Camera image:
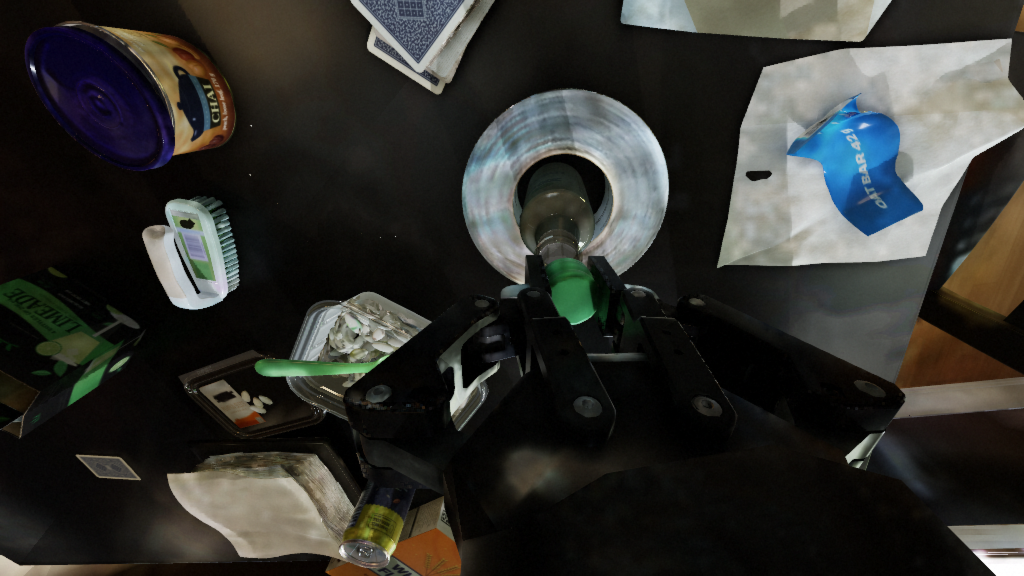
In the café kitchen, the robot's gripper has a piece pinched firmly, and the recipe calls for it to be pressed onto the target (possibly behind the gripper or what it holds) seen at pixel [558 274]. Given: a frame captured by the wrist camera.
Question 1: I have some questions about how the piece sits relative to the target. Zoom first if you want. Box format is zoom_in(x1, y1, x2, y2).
zoom_in(510, 240, 610, 340)
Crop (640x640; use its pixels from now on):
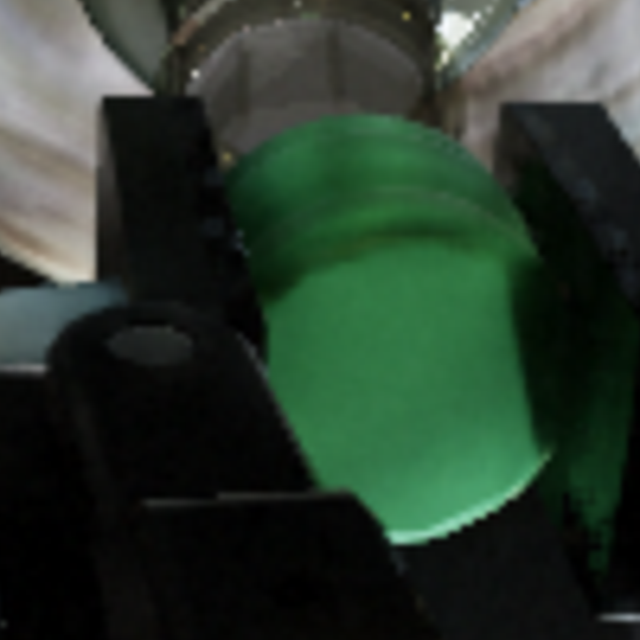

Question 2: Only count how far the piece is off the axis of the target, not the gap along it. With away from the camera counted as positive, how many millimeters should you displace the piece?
-1.7 mm

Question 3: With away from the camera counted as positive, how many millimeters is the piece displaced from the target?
1.7 mm

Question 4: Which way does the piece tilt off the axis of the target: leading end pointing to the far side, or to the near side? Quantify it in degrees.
1° to the far side
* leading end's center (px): (347, 270)
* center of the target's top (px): (309, 219)
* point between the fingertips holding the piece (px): (339, 221)
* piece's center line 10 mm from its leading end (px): (372, 334)
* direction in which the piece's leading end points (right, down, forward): [-0.04, -0.46, 0.89]
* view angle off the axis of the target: 27°
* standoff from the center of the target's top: 0.52 cm
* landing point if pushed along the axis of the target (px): (345, 237)
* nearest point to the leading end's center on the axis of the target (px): (310, 251)
